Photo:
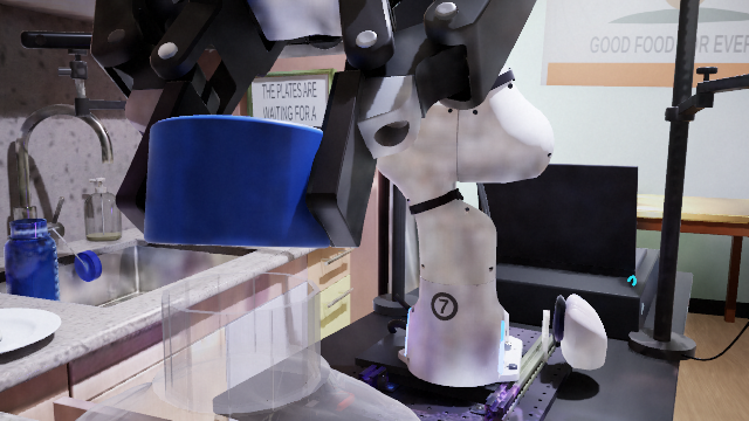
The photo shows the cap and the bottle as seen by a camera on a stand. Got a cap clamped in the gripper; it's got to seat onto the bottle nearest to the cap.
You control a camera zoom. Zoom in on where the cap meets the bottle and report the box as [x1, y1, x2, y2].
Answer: [150, 80, 480, 410]
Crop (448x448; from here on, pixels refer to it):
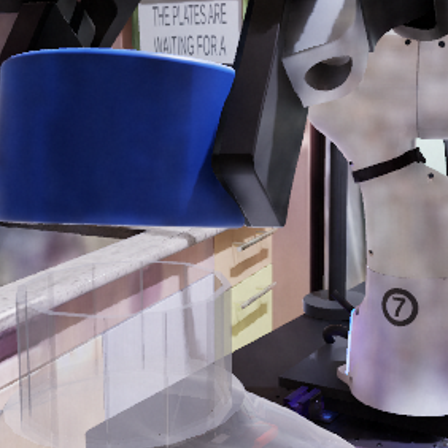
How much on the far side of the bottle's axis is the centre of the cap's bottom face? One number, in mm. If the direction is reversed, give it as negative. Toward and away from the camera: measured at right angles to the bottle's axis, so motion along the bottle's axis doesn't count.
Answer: 0
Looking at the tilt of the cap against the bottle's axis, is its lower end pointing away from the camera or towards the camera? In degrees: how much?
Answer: Towards, 11°
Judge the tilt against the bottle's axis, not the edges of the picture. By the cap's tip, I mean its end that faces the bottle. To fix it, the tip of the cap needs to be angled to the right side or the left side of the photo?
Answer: It needs to be angled to the right side.
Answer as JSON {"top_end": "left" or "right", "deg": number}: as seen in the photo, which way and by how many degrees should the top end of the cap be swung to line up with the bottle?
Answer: {"top_end": "left", "deg": 4}
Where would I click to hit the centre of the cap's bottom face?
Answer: x=122, y=225
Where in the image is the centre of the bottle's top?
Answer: x=125, y=285
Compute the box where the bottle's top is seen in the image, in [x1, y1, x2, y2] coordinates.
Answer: [15, 260, 229, 318]
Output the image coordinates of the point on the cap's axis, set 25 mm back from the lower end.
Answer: x=128, y=80
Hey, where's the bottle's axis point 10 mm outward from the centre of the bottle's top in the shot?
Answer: x=123, y=228
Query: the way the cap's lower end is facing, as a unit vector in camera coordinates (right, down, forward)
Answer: [-0.03, 1.00, -0.06]
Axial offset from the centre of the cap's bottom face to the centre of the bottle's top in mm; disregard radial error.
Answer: 11 mm
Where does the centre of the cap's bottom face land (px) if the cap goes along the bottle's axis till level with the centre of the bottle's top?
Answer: x=124, y=285
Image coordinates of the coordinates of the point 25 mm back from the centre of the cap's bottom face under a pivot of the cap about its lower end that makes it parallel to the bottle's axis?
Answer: x=119, y=78
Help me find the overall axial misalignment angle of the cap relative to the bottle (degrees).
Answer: 12°
